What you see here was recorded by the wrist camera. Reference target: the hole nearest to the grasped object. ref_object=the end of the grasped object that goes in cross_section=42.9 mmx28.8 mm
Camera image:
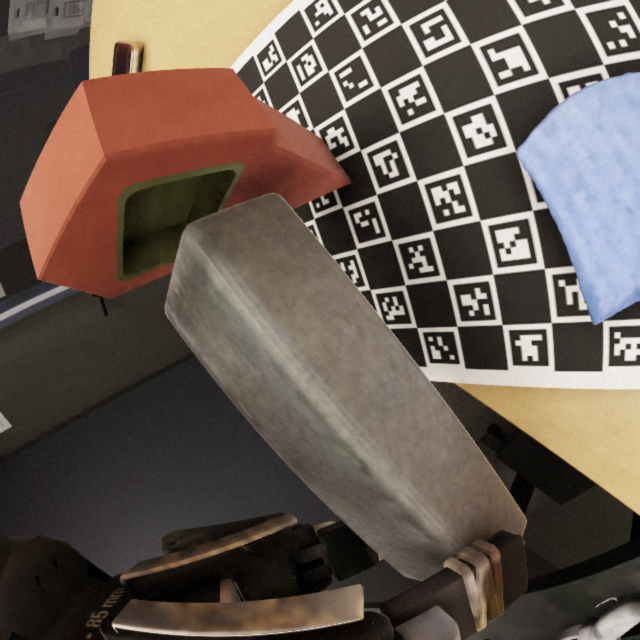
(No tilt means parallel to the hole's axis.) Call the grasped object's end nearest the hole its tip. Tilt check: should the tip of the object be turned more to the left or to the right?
right

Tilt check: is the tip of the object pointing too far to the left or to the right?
left

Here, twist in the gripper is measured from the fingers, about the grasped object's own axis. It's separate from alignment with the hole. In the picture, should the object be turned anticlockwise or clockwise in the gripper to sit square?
anticlockwise

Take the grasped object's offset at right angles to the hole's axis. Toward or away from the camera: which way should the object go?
Away from the camera

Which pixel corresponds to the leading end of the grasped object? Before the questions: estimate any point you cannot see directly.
[210, 252]

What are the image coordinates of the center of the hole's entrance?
[171, 227]

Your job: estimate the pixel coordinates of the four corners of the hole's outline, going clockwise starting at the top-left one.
[125, 194], [240, 167], [200, 248], [122, 279]

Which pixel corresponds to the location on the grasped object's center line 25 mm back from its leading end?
[267, 325]

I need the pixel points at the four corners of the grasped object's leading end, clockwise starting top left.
[180, 221], [276, 185], [228, 269], [160, 308]

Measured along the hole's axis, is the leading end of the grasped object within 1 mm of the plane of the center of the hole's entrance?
no

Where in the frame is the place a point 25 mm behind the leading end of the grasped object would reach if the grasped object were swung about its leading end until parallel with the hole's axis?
[256, 333]

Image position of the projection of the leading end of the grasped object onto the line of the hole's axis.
[192, 269]

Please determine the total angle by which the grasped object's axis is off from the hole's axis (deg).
8
